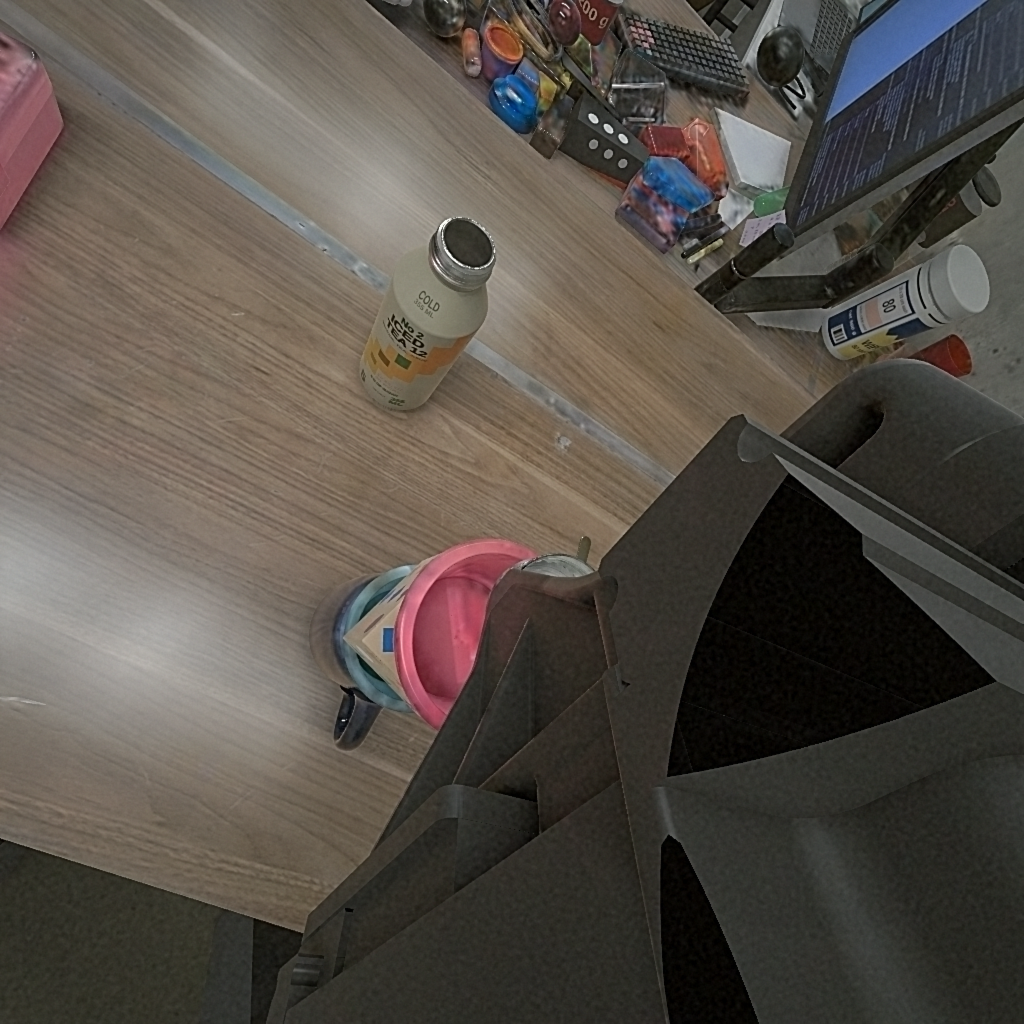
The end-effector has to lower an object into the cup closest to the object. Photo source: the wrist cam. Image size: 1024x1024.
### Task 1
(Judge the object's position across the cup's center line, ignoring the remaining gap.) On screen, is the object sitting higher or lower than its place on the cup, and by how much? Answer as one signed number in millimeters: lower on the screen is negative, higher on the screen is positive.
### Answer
+6.8 mm
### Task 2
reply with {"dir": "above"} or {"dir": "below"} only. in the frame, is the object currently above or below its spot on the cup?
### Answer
{"dir": "above"}
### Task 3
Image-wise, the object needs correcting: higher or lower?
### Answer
Lower
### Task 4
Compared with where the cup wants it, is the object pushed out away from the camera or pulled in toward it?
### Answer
Pushed out
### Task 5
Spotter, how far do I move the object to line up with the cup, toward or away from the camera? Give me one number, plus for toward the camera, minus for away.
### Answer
+3.1 mm
